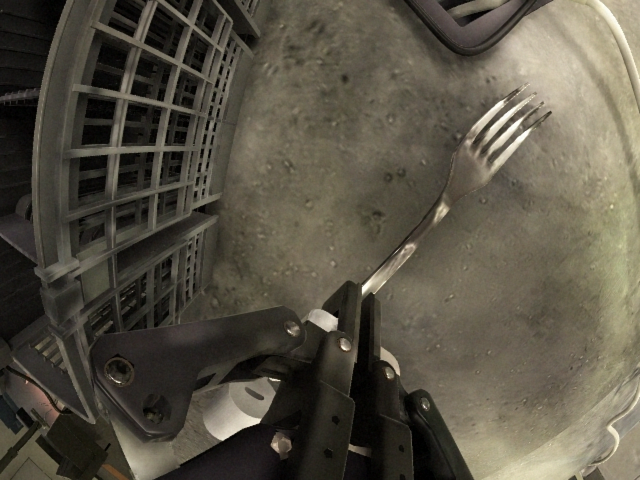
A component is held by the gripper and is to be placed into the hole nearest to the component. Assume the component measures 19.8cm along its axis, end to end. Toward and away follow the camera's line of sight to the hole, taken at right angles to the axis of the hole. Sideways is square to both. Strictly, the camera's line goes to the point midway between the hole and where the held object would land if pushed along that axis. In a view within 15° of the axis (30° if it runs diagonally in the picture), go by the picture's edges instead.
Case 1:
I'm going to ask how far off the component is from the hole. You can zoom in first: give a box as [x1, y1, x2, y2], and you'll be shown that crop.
[200, 340, 300, 440]
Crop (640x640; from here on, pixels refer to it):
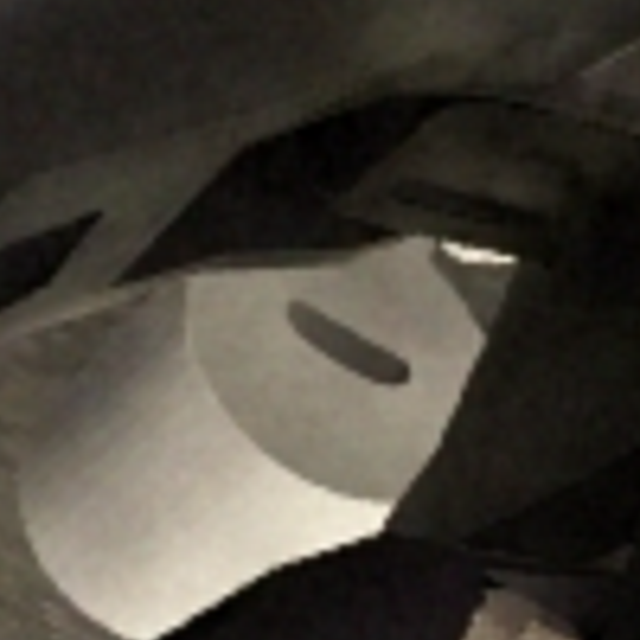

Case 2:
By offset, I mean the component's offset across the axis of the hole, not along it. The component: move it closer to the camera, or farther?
Closer

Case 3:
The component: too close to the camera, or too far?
Too far
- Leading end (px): (455, 249)
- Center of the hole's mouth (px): (346, 347)
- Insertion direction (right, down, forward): [-0.60, 0.75, 0.27]
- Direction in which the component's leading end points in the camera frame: [-0.62, 0.74, 0.28]
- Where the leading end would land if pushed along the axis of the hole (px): (366, 331)
